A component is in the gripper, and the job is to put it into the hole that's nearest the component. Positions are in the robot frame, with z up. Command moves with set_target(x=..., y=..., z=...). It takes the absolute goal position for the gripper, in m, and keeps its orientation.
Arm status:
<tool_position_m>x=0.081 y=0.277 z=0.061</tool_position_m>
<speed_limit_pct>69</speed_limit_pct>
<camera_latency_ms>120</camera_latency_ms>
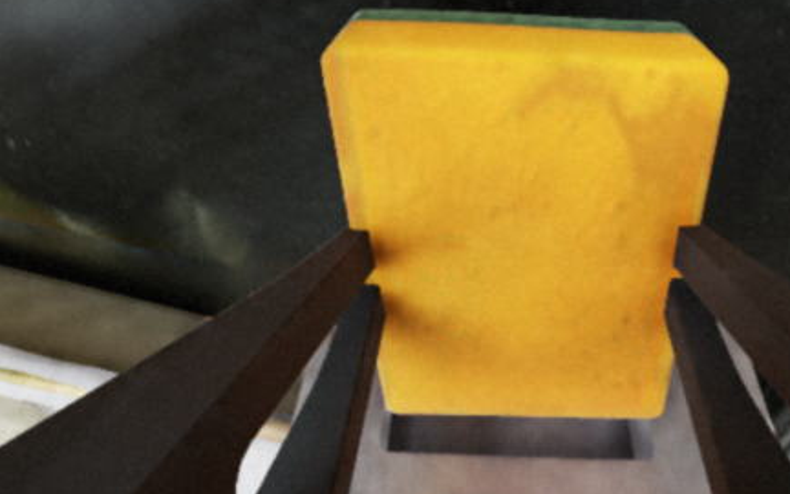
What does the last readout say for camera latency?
120 ms
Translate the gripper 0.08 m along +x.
set_target(x=0.161, y=0.277, z=0.061)
